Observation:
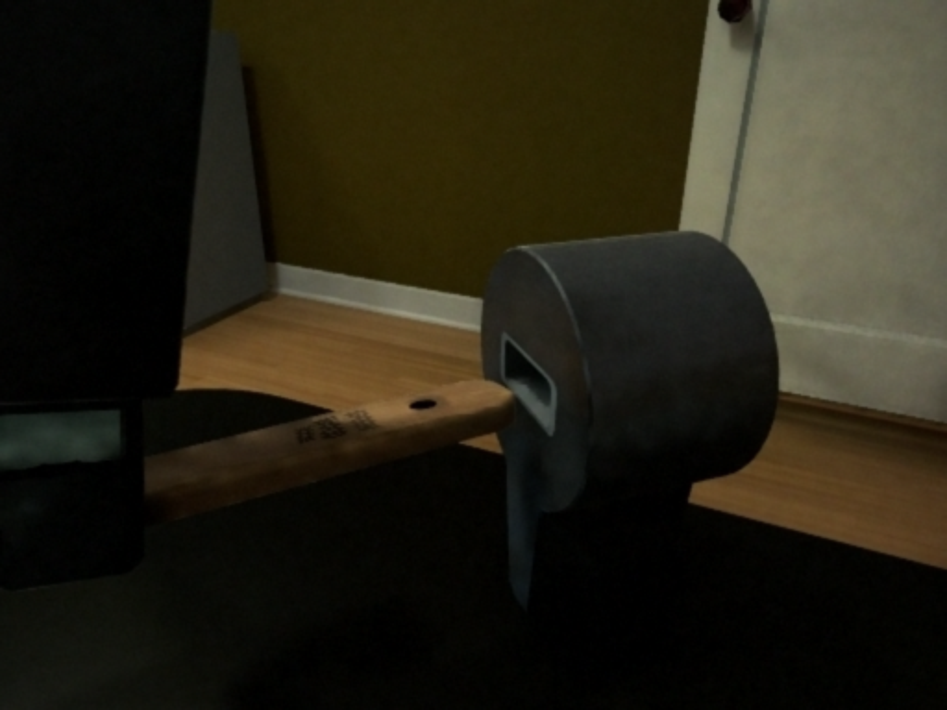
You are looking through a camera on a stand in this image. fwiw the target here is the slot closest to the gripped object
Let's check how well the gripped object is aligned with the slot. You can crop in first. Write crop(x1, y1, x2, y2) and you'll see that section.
crop(160, 130, 630, 600)
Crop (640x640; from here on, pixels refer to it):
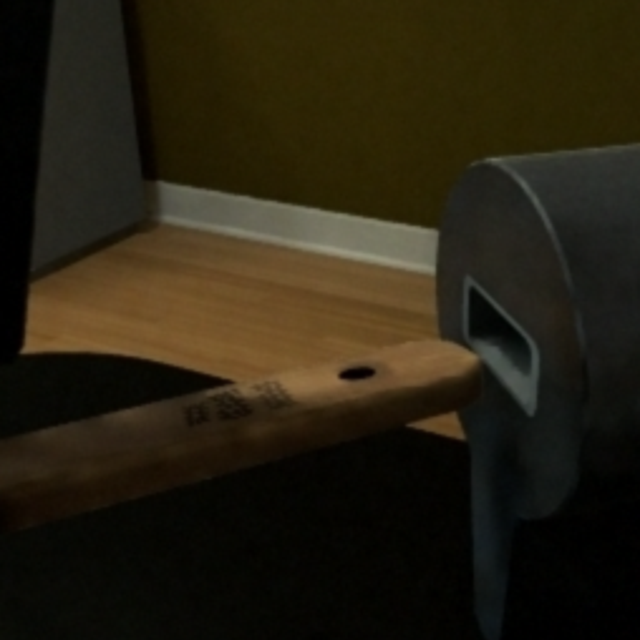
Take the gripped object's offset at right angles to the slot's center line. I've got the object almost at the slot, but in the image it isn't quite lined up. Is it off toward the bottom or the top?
bottom
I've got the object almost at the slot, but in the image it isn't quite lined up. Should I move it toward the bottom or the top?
top
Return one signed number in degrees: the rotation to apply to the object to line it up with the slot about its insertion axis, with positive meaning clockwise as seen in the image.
12
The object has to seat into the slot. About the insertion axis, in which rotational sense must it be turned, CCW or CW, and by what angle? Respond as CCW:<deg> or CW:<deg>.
CW:12
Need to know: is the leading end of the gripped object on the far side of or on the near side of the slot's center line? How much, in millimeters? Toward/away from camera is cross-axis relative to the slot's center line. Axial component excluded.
far side, 2 mm
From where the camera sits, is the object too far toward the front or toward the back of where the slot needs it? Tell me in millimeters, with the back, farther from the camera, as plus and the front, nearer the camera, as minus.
+2 mm
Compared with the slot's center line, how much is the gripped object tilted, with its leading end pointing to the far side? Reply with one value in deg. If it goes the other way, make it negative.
5
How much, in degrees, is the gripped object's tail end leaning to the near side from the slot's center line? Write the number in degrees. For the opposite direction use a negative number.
5
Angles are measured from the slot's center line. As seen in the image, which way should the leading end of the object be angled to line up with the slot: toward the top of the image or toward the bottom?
bottom
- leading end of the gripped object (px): (472, 365)
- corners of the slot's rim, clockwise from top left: (469, 280), (532, 346), (528, 409), (467, 337)
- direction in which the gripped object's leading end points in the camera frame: [0.90, -0.18, 0.39]
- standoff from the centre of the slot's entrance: 4 mm
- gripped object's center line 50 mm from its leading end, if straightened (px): (174, 415)
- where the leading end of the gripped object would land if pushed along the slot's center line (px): (495, 361)
